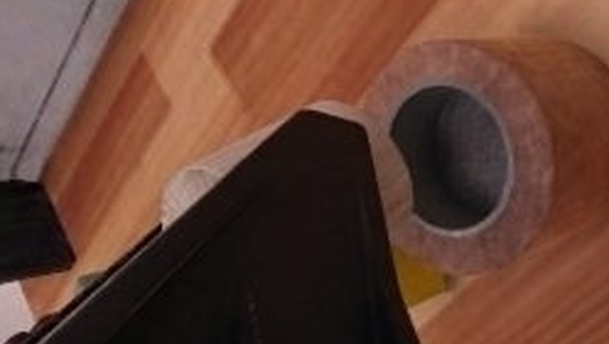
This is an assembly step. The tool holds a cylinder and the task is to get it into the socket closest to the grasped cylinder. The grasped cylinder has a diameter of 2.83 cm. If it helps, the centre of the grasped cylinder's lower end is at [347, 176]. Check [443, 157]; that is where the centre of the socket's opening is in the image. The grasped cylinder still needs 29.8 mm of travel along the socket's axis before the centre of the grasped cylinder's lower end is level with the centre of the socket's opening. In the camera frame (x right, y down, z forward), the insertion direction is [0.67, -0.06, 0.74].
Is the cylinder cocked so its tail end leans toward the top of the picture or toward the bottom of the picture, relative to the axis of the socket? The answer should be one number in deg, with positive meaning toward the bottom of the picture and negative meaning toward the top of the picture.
14
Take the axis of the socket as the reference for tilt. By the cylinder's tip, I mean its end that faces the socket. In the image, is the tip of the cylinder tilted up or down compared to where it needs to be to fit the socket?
up
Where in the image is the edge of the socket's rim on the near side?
[504, 143]
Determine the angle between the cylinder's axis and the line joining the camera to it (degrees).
47°
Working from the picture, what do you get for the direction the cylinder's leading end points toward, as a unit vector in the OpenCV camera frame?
[0.62, -0.30, 0.72]
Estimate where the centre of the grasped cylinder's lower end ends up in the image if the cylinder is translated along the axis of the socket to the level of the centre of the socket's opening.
[445, 153]
